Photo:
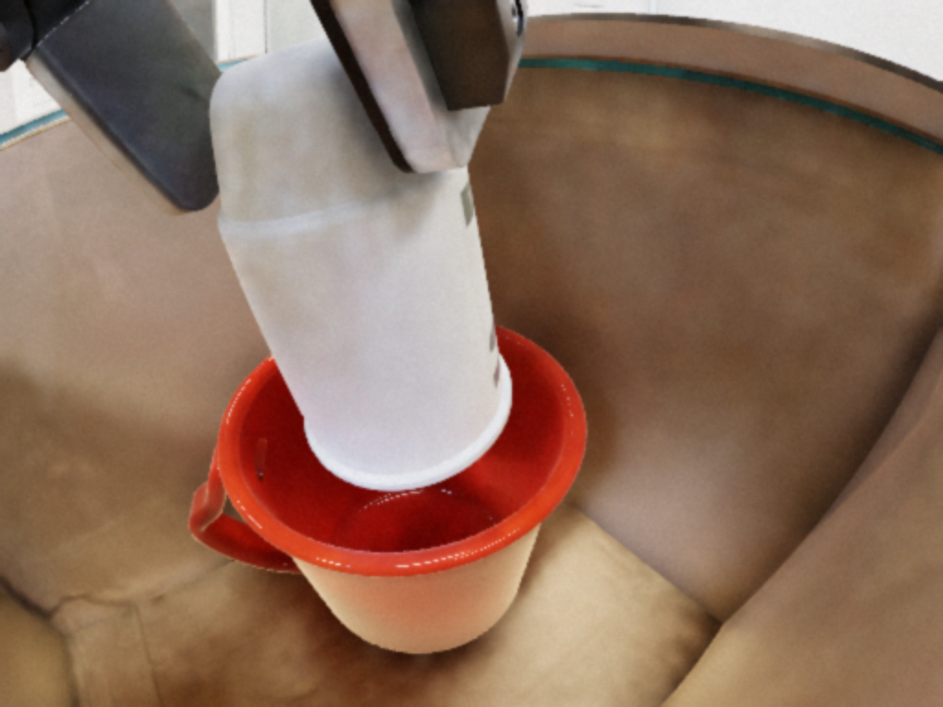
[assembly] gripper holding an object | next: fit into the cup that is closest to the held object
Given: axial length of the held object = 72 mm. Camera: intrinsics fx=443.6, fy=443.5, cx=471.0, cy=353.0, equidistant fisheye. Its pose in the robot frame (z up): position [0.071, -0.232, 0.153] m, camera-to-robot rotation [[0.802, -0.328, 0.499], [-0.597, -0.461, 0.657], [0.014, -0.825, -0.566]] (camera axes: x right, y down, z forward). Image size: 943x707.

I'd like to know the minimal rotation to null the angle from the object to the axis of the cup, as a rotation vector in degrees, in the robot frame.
[-3, 11, 0]
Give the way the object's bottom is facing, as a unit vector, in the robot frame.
[0.19, 0.05, -0.98]
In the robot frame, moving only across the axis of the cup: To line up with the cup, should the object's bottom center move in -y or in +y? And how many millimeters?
+y, 8.2 mm
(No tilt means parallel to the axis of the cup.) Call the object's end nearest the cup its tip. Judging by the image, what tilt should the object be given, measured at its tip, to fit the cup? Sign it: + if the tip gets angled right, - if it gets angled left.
-9°
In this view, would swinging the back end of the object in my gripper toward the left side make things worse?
Yes
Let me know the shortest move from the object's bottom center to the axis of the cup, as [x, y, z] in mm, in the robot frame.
[1.4, 8.2, 0.0]
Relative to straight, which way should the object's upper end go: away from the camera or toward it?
Its upper end should go away from the camera.
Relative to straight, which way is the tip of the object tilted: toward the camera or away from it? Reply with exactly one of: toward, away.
away
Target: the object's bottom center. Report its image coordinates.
x=407, y=402
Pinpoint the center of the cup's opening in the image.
x=396, y=400
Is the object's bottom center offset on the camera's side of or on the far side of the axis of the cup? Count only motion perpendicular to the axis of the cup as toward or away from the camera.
Camera's side
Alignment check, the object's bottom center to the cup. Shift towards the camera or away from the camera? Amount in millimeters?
Away, 7.9 mm
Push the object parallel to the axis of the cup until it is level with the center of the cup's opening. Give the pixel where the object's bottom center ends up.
x=409, y=421
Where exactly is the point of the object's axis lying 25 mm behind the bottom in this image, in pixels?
x=377, y=311
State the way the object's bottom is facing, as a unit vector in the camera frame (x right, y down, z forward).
[0.11, 0.72, 0.68]
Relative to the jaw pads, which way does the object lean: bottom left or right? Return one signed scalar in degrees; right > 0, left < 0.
-4
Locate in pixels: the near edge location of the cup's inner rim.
x=414, y=550
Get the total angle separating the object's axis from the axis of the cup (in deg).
12°
